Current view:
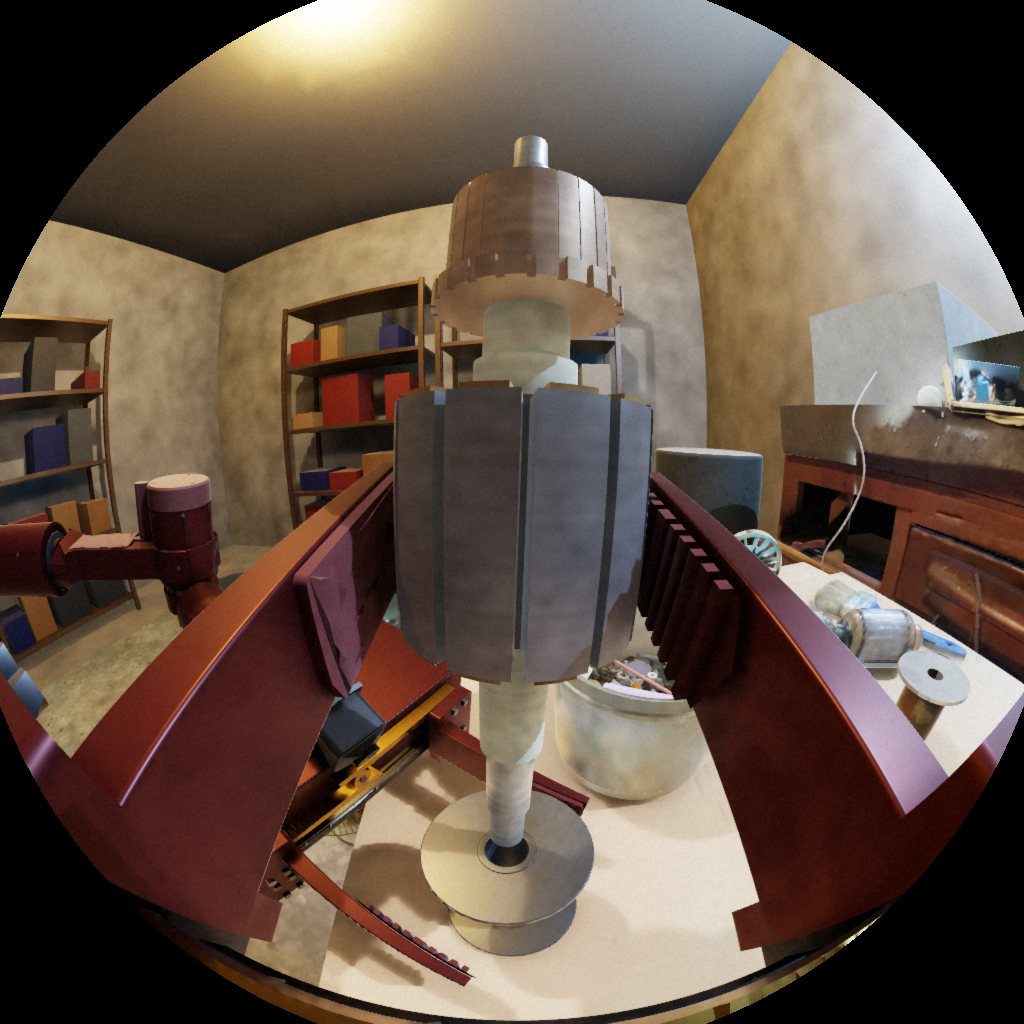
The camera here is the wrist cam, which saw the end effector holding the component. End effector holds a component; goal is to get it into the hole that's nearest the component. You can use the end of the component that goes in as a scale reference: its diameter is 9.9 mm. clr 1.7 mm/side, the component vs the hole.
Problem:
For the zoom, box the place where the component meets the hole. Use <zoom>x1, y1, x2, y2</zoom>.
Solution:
<zoom>440, 780, 570, 910</zoom>
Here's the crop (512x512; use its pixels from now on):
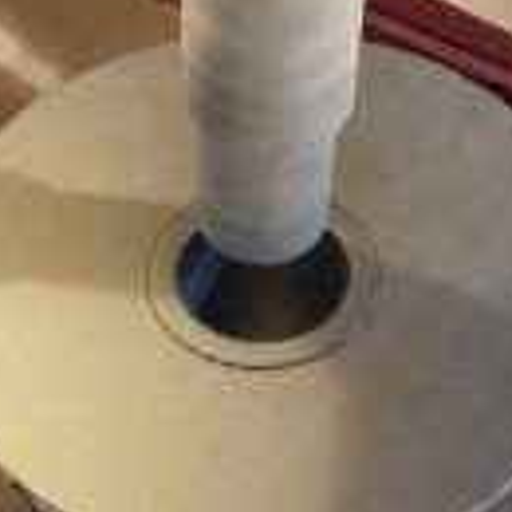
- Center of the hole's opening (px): (262, 272)
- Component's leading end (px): (262, 221)
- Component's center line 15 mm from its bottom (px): (266, 123)
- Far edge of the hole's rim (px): (256, 206)
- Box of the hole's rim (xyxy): [176, 206, 349, 341]
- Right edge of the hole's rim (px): (348, 265)
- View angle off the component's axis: 31 deg
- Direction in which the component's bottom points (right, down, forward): [-0.03, 0.99, 0.16]
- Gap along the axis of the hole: 6.2 mm
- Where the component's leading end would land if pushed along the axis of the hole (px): (264, 252)
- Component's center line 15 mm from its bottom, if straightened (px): (254, 132)
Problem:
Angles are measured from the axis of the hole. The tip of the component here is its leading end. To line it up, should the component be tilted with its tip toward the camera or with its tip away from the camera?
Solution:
Tilt it 3° with its tip away from the camera.
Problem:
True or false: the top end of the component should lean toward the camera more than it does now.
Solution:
True
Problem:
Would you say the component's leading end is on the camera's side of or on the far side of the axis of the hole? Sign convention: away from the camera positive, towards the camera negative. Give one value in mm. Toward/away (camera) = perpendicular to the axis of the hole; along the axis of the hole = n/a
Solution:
2.0
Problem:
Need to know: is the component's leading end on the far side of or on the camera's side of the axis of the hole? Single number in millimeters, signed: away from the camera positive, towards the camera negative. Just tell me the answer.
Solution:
2.0
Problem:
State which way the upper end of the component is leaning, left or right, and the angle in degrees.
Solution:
Right, 4 degrees
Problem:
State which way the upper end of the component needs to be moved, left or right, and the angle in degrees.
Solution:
Left, 4 degrees
